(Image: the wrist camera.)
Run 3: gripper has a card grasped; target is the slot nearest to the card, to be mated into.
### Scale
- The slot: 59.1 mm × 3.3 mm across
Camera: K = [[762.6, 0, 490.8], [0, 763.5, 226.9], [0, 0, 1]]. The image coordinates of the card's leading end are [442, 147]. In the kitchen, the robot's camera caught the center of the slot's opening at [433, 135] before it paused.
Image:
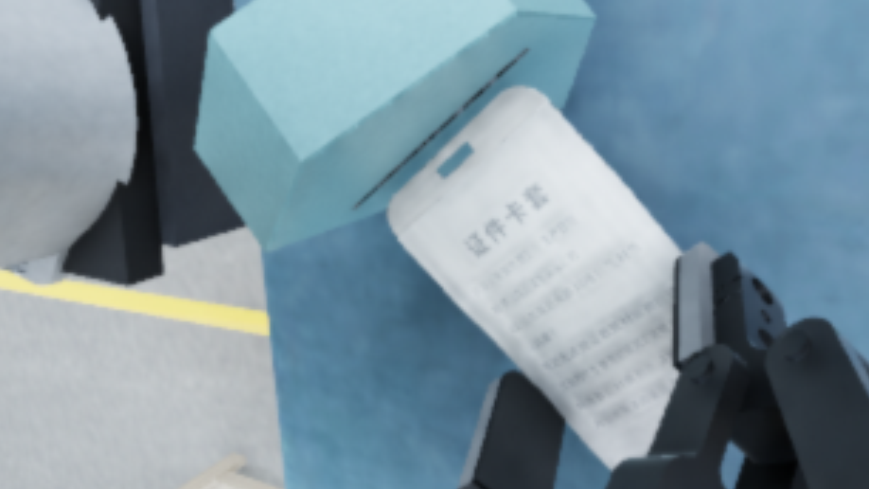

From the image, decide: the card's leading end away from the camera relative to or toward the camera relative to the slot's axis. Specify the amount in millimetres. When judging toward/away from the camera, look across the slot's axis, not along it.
Can't tell exactly from this view: probably between 8.0 mm toward and 5.0 mm away. I'd look again from closer, or from another side.
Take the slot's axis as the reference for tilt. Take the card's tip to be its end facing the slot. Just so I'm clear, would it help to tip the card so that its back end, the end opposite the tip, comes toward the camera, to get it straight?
Yes
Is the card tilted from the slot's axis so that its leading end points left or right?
left
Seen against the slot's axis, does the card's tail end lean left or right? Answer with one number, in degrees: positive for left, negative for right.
-7
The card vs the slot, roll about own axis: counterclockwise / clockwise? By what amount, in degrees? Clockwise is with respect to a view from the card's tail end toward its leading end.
4 degrees counterclockwise
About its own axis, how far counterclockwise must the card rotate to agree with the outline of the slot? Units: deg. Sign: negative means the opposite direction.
-4
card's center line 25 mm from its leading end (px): [512, 224]
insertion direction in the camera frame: [-0.58, -0.81, 0.08]
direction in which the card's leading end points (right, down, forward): [-0.67, -0.74, -0.06]
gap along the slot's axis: 3.8 mm
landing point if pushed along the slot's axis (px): [433, 135]
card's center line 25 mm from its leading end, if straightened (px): [502, 231]
